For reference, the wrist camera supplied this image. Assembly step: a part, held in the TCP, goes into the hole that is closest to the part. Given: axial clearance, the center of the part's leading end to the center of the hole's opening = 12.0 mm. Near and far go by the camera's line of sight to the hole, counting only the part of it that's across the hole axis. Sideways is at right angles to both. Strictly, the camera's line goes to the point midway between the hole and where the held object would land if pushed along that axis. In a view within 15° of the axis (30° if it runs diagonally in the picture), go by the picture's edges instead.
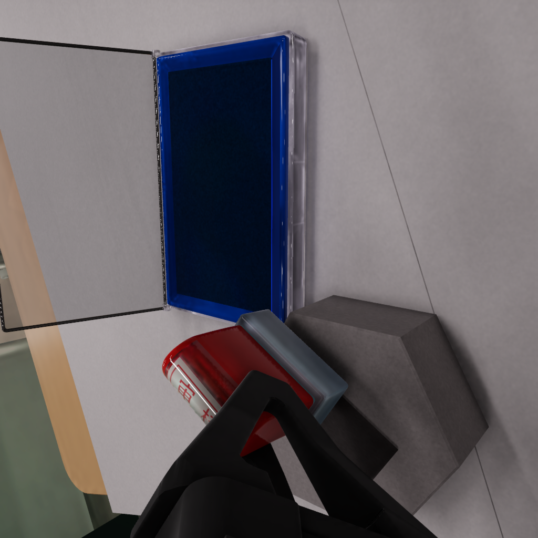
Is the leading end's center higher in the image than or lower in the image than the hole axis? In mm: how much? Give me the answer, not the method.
higher, 28.3 mm

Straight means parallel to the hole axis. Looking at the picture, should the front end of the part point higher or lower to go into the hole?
higher

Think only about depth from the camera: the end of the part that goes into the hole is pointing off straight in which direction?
Away from the camera

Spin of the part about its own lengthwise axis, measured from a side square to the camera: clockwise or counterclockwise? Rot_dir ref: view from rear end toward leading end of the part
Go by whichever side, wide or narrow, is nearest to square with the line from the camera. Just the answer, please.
counterclockwise
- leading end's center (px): (292, 366)
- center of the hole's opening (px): (337, 424)
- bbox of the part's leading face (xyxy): [241, 307, 349, 428]
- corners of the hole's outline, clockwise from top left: (309, 362), (399, 448), (366, 487), (283, 403)
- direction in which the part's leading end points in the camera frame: [0.58, -0.05, 0.82]
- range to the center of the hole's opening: 22.3 cm
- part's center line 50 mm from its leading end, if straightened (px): (201, 415)
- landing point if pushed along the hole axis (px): (309, 357)
